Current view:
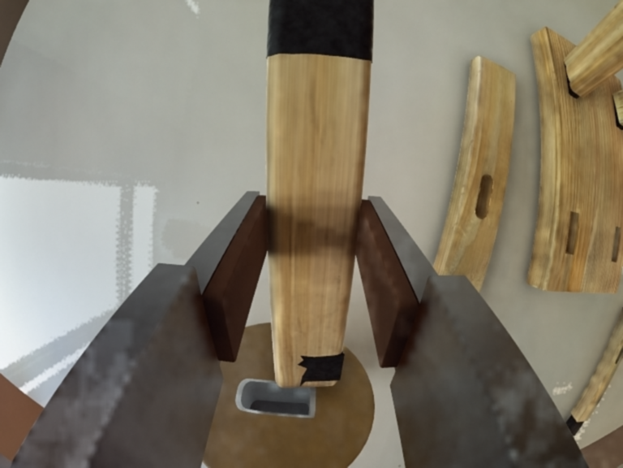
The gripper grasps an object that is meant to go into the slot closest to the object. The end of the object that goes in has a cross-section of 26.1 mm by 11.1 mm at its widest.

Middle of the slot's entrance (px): [275, 397]
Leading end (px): [306, 378]
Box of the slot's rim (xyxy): [240, 381, 310, 414]
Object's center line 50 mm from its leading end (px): [310, 281]
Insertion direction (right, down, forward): [-0.03, 0.82, 0.57]
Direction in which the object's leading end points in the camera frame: [-0.04, 0.91, 0.41]
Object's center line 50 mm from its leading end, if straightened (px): [309, 302]
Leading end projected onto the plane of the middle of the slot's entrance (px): [306, 385]

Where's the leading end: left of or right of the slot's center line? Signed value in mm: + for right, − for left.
+13.6

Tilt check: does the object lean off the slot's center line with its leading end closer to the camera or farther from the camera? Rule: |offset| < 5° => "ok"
Closer

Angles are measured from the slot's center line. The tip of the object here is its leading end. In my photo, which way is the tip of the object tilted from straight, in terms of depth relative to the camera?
Toward the camera

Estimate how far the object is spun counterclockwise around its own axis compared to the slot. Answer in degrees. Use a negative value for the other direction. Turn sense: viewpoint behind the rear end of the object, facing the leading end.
+7

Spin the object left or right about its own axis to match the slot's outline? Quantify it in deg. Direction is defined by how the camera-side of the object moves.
Left, 7°

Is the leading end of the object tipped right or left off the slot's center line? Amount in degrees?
Left, 1°

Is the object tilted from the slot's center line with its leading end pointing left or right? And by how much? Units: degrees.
Left, 1°

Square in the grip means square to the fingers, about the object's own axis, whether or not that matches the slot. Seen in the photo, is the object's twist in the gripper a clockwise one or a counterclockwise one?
It's a counterclockwise twist.

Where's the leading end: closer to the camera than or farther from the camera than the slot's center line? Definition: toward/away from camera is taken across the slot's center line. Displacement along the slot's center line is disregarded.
Farther
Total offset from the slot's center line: 14.5 mm
